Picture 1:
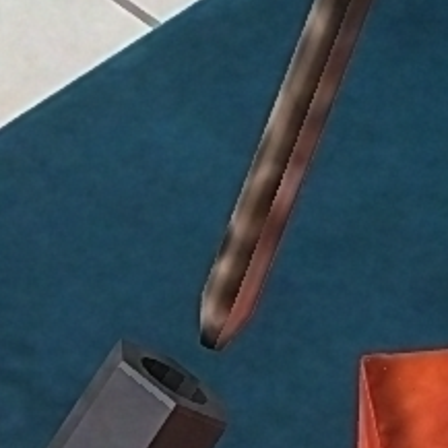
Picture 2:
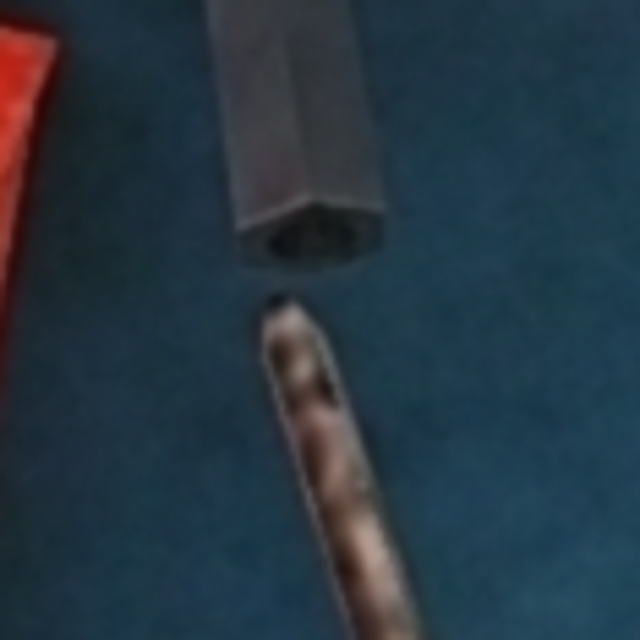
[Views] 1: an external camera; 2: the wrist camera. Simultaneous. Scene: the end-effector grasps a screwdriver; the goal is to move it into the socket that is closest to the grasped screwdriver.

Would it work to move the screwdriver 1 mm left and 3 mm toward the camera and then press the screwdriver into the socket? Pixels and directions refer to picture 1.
No. That move goes the wrong way. Tilt the screwdriver's tail end 12 deg right, pivoting on its leading end. Shift the screwdriver 1 mm left and 3 mm away from the camera. Then slide it straight in.
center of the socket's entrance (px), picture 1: (174, 380)
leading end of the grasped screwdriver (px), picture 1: (211, 346)
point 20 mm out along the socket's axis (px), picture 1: (301, 190)
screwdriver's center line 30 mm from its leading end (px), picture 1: (336, 20)
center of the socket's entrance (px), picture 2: (312, 240)
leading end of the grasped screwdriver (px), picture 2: (280, 301)
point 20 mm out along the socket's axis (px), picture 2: (350, 500)
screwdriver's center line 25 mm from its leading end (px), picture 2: (380, 611)
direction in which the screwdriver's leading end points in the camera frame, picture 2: [-0.23, -0.81, 0.54]
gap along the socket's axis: 5 mm
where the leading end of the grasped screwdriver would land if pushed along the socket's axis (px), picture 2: (271, 237)
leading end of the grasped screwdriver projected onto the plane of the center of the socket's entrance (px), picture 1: (178, 394)
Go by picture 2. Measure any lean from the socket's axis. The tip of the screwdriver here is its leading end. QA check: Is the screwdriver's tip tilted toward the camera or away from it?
The tip is tilted 9° away from the camera.
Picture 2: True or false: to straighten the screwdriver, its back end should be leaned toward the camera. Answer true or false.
false
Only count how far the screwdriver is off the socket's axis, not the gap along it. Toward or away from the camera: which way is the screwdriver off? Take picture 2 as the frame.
Toward the camera
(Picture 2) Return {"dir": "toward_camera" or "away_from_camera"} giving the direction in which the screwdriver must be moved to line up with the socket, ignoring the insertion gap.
{"dir": "away_from_camera"}
